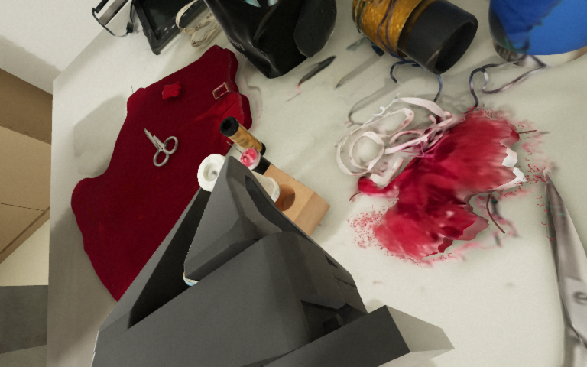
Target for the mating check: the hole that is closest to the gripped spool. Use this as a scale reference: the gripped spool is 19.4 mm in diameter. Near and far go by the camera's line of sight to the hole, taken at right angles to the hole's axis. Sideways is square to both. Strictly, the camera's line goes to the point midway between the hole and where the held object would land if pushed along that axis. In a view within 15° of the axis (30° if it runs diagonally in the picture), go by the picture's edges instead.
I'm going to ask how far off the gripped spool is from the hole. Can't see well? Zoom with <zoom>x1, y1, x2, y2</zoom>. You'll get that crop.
<zoom>180, 120, 340, 280</zoom>
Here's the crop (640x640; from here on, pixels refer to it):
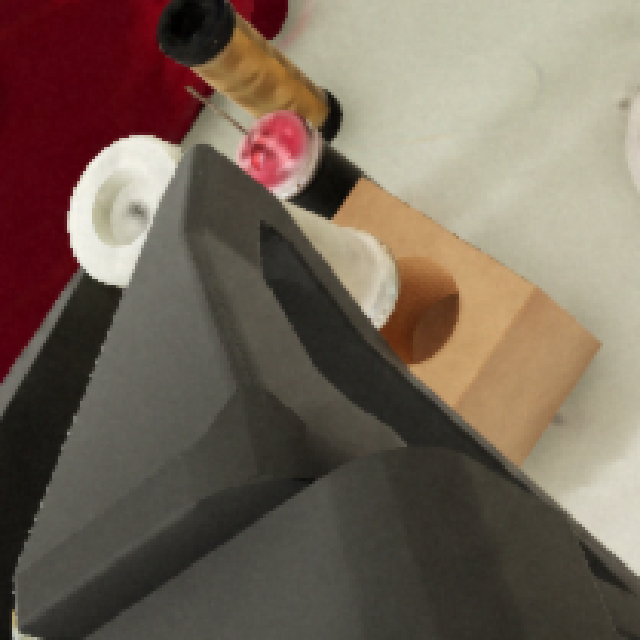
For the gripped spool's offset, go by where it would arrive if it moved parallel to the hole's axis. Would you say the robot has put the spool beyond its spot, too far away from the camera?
No
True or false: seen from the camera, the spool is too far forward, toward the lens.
True
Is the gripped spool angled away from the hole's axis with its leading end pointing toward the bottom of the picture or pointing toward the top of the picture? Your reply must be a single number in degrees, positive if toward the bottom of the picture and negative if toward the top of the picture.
-6
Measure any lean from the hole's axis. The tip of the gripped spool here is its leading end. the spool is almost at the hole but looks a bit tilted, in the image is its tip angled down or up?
its tip is angled up.
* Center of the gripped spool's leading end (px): x=353, y=286
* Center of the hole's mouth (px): x=407, y=310
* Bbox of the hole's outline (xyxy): [356, 255, 460, 366]
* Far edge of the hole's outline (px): x=366, y=285
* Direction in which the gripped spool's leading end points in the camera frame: [0.42, 0.21, 0.88]
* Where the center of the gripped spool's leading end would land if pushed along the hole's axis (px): x=411, y=321
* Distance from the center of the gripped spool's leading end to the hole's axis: 2.5 mm
